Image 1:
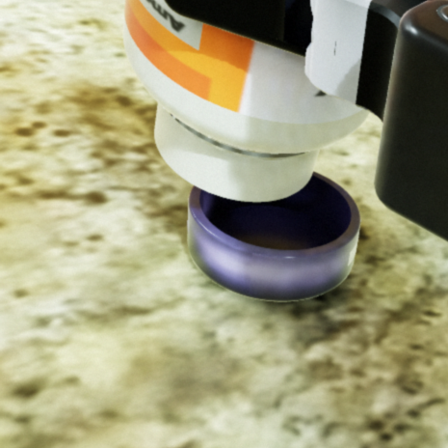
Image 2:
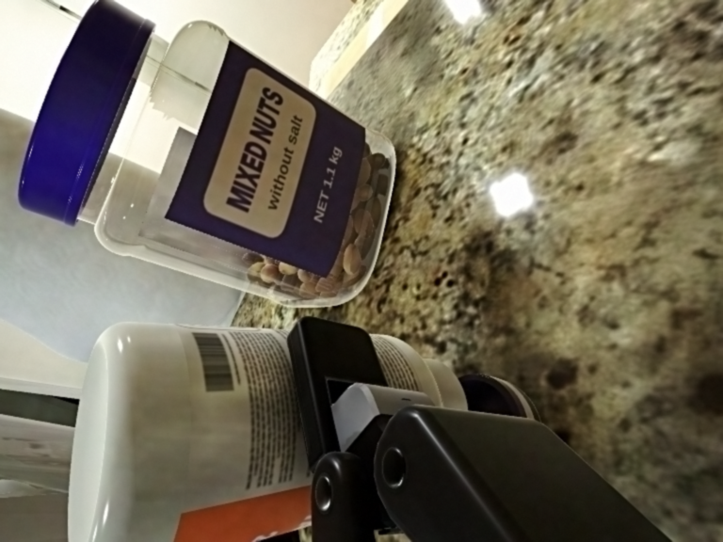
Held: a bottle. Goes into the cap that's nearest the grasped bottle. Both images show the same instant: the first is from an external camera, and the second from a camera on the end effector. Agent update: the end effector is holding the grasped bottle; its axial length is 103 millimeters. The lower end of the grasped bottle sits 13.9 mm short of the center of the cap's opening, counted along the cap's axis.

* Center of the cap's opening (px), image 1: [277, 205]
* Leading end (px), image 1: [237, 146]
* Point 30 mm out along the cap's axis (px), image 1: [289, 88]
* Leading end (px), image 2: [428, 407]
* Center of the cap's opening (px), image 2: [471, 429]
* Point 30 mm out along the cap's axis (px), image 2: [411, 419]
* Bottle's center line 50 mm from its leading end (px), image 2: [309, 420]
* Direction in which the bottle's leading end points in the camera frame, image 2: [0.77, 0.13, 0.62]
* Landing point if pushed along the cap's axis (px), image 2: [453, 412]
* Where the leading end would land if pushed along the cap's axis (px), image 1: [234, 198]

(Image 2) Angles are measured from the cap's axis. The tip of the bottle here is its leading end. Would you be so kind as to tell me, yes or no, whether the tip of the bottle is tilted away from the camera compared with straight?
Yes

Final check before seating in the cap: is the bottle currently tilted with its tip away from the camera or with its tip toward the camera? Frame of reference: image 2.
It is tilted with its tip 2° away from the camera.

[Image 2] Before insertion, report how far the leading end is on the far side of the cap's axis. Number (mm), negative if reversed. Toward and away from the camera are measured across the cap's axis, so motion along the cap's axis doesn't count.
8.7

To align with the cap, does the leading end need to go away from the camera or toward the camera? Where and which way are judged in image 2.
Toward

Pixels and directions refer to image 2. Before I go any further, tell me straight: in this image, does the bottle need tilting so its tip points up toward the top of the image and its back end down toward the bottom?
No

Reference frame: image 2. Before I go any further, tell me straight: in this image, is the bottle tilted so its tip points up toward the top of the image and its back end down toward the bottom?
Yes

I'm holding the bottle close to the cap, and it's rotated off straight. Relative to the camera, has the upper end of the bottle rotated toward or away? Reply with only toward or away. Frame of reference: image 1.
toward

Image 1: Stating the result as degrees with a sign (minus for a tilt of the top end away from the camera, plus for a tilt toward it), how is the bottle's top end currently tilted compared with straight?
+9°
